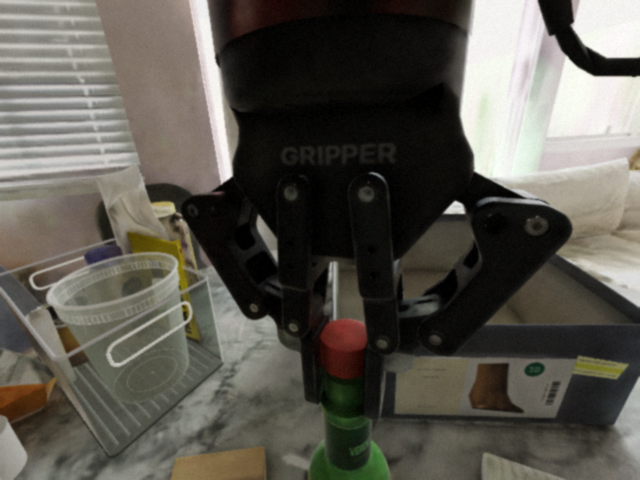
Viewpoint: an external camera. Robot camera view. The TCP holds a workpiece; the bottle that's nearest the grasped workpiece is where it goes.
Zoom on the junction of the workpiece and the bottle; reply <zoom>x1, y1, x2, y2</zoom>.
<zoom>290, 300, 390, 400</zoom>
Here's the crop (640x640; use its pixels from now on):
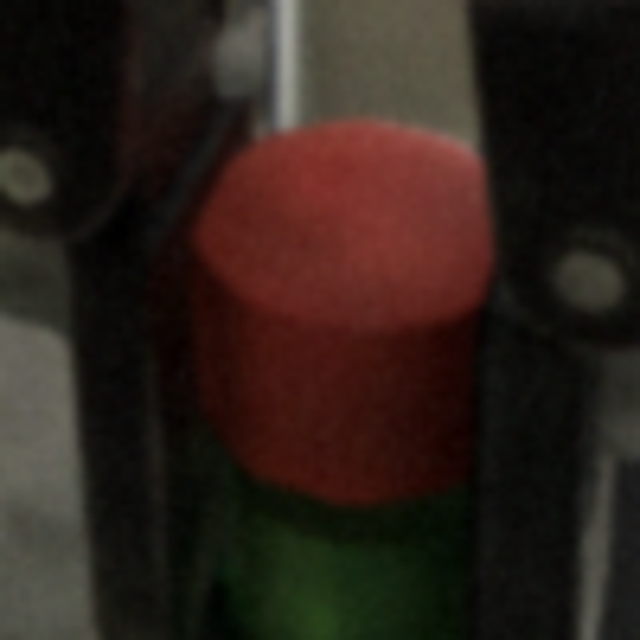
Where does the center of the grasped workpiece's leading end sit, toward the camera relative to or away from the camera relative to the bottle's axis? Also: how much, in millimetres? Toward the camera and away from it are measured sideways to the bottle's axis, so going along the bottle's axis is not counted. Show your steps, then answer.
Bottom at [360, 379], bottle at [363, 428]
Gap along the axis ≈ 4.3 mm
Pushed straight on, it lands at [360, 423]
Its miss has a component of 4.6 px away from the camera
Scale that way ≈ 10.78 px/mm
Offset = 4.6 / 10.78 = 0.4 mm
Answer: Away, 0.4 mm
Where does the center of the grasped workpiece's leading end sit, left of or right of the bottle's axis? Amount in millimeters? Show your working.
Bottom at [360, 379], bottle at [363, 428]
Gap along the axis ≈ 4.3 mm
Pushed straight on, it lands at [360, 423]
Its miss has a component of 2.4 px left
Scale that way ≈ 13.68 px/mm
Offset = 2.4 / 13.68 = 0.2 mm
Answer: Left, 0.2 mm
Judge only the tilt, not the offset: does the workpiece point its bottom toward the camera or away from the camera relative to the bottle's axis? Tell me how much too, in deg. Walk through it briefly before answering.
Bottom at [360, 379]
10 mm back along its center line: [357, 267]
If it were straight, that would be at [359, 271]
The difference has a component of 3.5 px away from the camera
At about 10.09 px/mm, that's 3.5 / 10.09 = 0.3 mm
Its top leans asin(0.3 / 10) = 2° that way, so its bottom points toward the camera
Answer: Toward, 2 deg
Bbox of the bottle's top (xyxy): [225, 325, 503, 544]
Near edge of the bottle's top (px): [364, 548]
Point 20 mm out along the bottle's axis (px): [362, 210]
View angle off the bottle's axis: 44 deg
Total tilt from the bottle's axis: 2 deg
